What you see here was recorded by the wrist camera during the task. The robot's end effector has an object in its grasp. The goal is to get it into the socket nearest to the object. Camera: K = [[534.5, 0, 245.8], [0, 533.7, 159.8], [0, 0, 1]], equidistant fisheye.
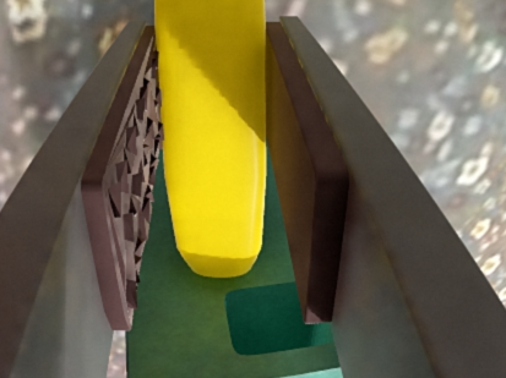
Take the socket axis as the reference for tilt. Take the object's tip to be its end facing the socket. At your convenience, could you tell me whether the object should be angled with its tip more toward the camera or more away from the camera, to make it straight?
Away

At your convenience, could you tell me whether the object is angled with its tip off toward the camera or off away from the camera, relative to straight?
Toward

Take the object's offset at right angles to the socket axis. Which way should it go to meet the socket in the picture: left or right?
Right

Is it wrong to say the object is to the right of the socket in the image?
Yes

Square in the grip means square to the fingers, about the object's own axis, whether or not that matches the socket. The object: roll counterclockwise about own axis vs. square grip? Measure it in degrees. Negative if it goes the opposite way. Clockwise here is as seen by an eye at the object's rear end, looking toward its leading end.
-5

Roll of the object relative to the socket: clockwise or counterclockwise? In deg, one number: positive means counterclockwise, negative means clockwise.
-11

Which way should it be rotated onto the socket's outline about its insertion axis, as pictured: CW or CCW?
CCW

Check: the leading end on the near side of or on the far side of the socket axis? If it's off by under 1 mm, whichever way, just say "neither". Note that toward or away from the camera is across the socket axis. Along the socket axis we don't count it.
Far side

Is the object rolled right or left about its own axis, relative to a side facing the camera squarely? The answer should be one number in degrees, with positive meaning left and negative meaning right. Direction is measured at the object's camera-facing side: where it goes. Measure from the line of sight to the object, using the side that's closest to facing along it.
5

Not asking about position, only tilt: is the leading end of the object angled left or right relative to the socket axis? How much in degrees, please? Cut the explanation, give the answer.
Right, 1 deg
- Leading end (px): x=221, y=262
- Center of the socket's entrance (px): x=279, y=315
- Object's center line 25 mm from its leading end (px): x=216, y=155
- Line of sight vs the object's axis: 53 deg
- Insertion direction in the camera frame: [0.00, 0.81, 0.59]
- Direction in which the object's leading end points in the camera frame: [0.01, 0.89, 0.45]
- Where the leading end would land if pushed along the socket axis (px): x=221, y=268
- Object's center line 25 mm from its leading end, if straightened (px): x=217, y=168
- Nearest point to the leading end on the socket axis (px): x=280, y=310
